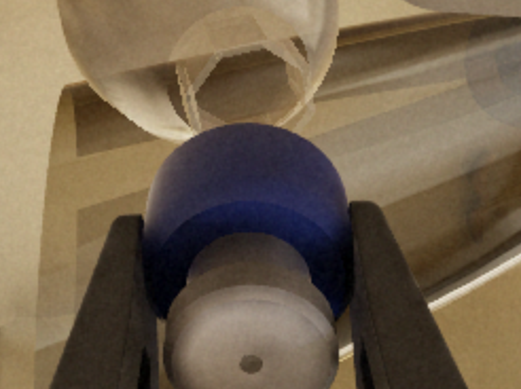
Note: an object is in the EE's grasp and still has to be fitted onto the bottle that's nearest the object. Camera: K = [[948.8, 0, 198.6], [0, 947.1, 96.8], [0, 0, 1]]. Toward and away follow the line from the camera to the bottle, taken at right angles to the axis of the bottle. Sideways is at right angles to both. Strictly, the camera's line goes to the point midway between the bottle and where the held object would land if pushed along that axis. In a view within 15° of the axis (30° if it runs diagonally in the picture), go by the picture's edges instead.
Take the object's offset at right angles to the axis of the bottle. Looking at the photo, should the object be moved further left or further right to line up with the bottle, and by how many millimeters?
Further right, 7 mm
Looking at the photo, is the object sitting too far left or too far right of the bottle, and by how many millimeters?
Too far left, 7 mm
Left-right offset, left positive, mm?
7 mm
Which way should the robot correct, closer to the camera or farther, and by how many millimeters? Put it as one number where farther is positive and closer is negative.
-2 mm
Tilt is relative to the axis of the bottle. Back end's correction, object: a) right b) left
a
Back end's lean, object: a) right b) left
b
